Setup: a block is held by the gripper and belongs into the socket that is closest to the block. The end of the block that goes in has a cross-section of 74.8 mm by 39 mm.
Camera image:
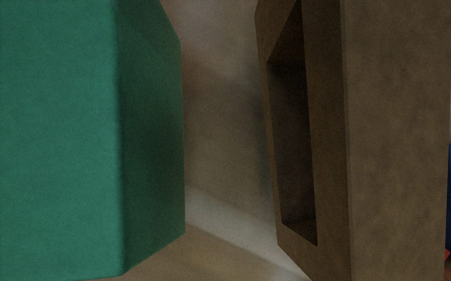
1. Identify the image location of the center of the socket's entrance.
[288, 141]
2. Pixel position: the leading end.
[162, 125]
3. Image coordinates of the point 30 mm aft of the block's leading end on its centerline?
[14, 111]
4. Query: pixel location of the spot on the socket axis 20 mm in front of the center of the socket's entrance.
[234, 141]
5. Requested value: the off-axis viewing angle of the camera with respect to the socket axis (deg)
70°
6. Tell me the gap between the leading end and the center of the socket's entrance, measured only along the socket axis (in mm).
39.2 mm
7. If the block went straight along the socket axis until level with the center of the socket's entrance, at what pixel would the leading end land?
[288, 130]
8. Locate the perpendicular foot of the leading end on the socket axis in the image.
[165, 140]
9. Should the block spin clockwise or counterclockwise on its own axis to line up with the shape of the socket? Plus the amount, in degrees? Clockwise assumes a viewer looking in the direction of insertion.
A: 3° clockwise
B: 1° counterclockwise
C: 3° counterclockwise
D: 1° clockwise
A
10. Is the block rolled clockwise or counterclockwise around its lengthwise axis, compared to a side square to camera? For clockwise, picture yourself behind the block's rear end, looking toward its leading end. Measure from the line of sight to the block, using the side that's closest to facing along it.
Counterclockwise
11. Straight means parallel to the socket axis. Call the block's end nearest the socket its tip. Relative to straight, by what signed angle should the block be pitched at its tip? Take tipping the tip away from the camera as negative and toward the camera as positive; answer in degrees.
-12°
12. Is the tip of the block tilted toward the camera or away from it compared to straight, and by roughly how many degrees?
Toward the camera, 12°
